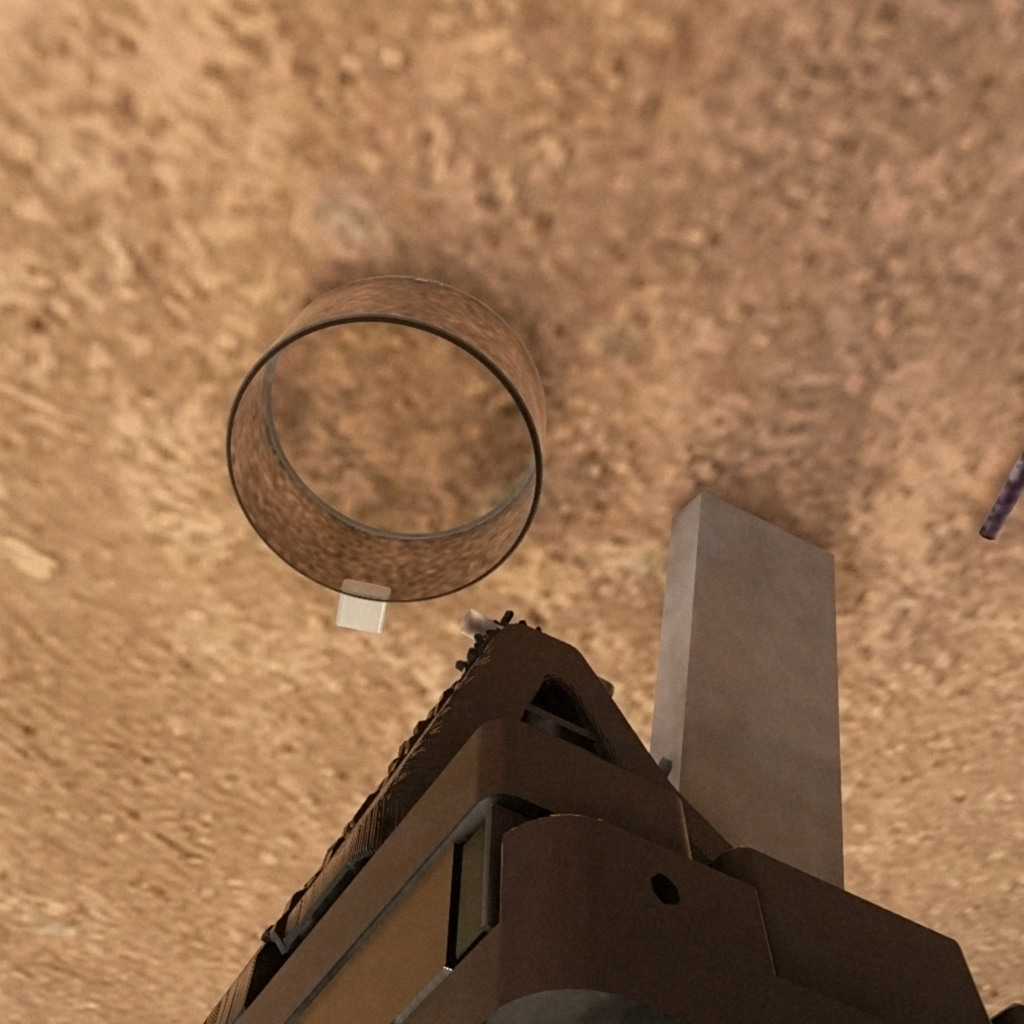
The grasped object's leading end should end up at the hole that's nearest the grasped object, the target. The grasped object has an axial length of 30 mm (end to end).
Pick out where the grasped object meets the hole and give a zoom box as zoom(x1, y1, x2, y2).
zoom(560, 620, 730, 790)
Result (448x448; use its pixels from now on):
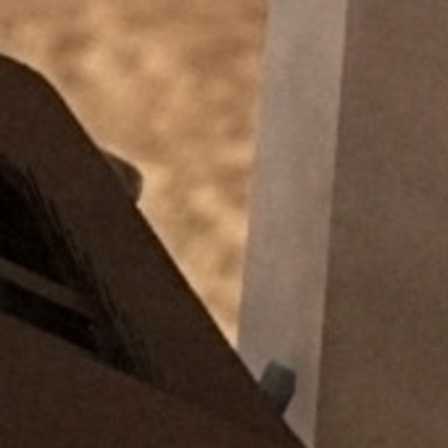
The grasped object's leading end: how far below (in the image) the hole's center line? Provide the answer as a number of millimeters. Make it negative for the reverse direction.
-8.3
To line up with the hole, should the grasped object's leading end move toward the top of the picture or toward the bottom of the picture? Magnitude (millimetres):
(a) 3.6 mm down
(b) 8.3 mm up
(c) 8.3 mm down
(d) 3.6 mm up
c
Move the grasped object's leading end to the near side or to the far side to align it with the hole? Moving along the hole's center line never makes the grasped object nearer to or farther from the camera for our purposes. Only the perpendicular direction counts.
near side
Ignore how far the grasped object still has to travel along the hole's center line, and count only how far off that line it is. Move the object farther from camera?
No
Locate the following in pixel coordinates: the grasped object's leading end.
(127, 198)
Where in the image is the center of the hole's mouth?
(274, 390)
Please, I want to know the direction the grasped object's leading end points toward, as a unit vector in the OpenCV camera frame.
[0.85, 0.48, 0.23]
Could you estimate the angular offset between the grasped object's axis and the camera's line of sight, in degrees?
67°
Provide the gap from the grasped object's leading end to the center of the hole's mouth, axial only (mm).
14.6 mm
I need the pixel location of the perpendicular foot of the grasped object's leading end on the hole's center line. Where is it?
(91, 317)
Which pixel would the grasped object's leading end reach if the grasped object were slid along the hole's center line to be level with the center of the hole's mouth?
(307, 273)
